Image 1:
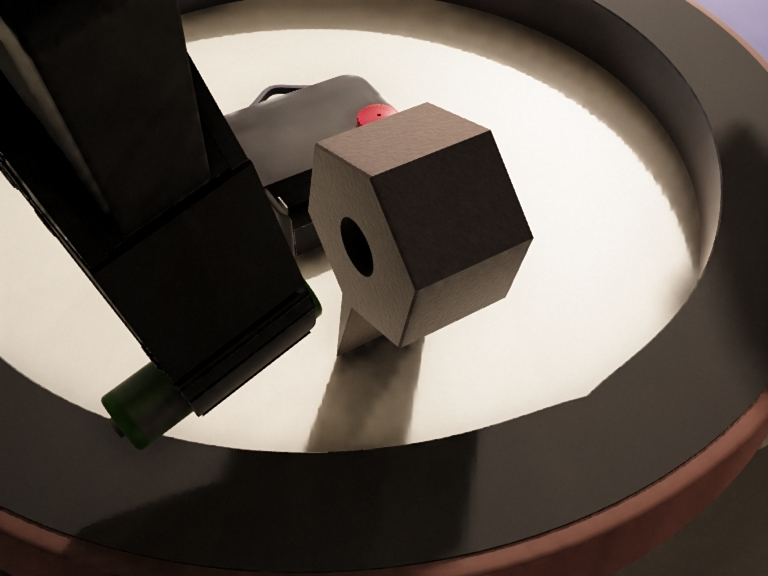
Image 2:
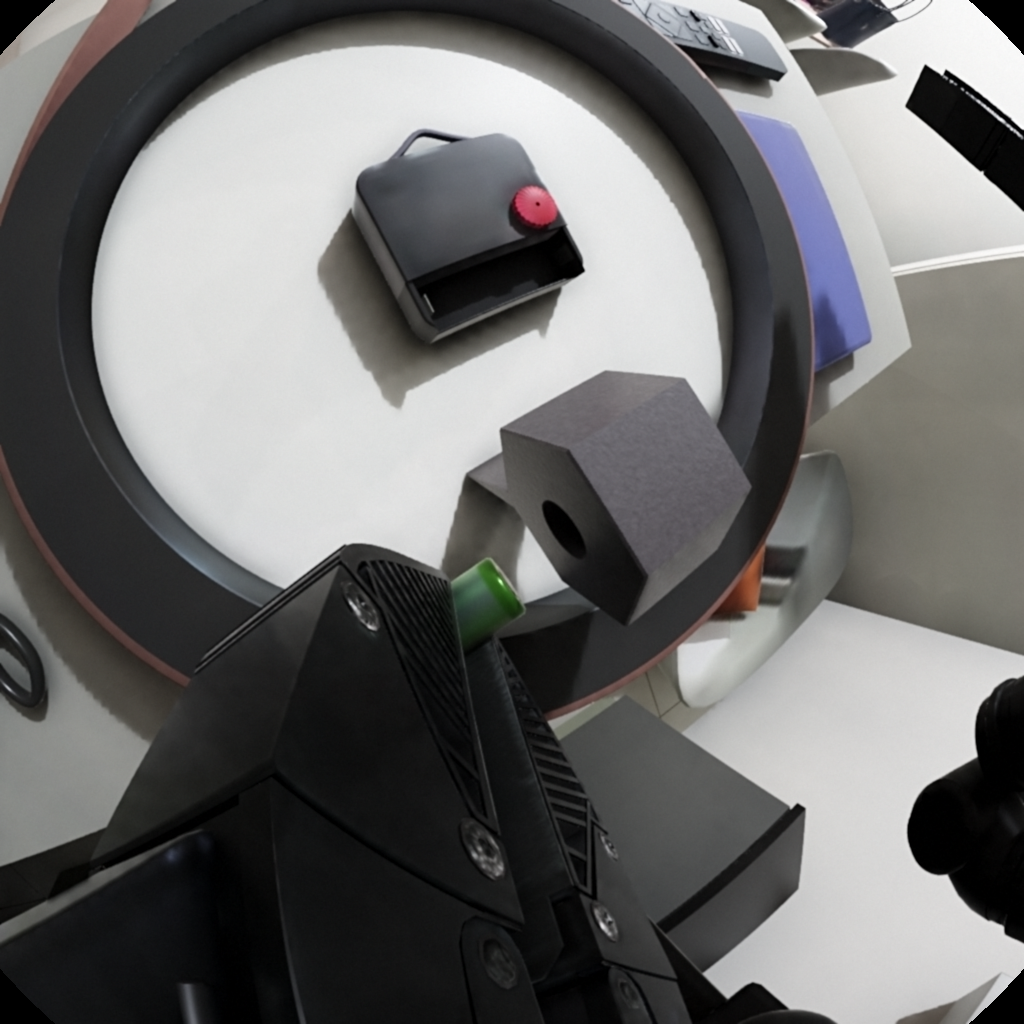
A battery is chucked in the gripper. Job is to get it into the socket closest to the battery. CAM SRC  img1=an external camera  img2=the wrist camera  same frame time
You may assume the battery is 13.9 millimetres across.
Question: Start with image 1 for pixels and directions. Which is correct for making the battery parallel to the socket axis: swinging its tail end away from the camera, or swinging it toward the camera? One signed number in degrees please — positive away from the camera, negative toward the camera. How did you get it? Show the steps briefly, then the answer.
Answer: If it were straight, the battery would be seen about 73° from end-on
It's seen about 79° from end-on
Its tail end leans 79 - 73 = 6° away from the camera, so its leading end points toward the camera
=> -6

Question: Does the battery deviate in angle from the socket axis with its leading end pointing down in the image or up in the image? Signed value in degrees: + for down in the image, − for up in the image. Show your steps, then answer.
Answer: Leading end at x=305, y=287
50 mm back along its center line: x=115, y=428
If it were straight, that would be at x=87, y=381
The difference has a component of 55.0 px down in the image
At about 4.88 px/mm, that's 55.0 / 4.88 = 11.3 mm
Its tail end leans asin(11.3 / 50) = 13° that way, so its leading end points up in the image
=> -13

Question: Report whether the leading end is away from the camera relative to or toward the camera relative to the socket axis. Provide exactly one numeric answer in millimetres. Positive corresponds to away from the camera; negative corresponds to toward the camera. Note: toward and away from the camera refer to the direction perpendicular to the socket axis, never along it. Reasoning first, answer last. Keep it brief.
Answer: Image 1: leading end at x=305, y=287, socket at x=356, y=247
Image 2: leading end at x=509, y=583, socket at x=563, y=530
Let g be the gap along the axis, d the offset away from image 1's camera, and s the offset downward in image 1
s ≈ 3.8 mm
In image 1 it looks 13.9 mm out along the axis: 0.93 g + 0.36 d = 13.9
In image 2 it looks 2.7 mm across the axis (down is positive): -0.89 d + 0.45 s = 2.7
Solving: g = 15.4 mm, d = -1.1 mm
=> -1.1
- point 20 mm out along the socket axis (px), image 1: x=278, y=280
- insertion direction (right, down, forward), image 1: [0.85, -0.38, 0.37]
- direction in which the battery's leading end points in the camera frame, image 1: [0.77, -0.59, 0.25]
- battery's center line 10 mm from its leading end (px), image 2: x=469, y=609
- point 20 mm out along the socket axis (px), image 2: x=485, y=583
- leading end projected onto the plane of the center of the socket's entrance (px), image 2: x=566, y=543
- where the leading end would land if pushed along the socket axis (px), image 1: x=364, y=261

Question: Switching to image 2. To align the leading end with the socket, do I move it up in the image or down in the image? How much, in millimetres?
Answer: up, 2.6 mm

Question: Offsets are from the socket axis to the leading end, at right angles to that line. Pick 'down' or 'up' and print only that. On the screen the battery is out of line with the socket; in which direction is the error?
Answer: down

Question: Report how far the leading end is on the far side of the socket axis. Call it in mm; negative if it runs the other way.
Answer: 3.0

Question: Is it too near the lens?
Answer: No
